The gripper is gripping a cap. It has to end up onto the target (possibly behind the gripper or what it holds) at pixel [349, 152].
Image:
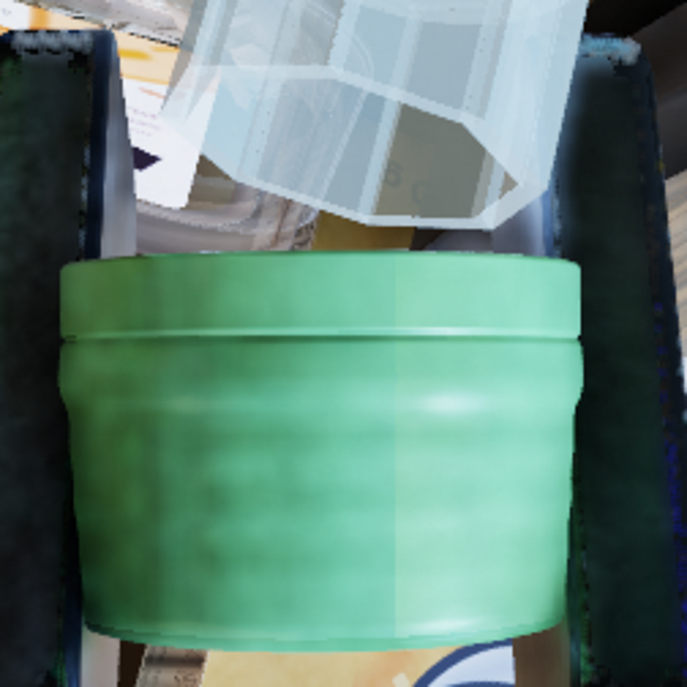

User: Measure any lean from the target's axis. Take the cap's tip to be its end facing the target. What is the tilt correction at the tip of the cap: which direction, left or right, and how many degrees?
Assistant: Right, 15°
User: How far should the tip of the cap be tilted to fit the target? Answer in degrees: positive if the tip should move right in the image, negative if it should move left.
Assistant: +15°
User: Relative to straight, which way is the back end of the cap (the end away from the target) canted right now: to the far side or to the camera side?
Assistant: Far side
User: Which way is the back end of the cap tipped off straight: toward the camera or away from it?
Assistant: The back end is tipped away from the camera.
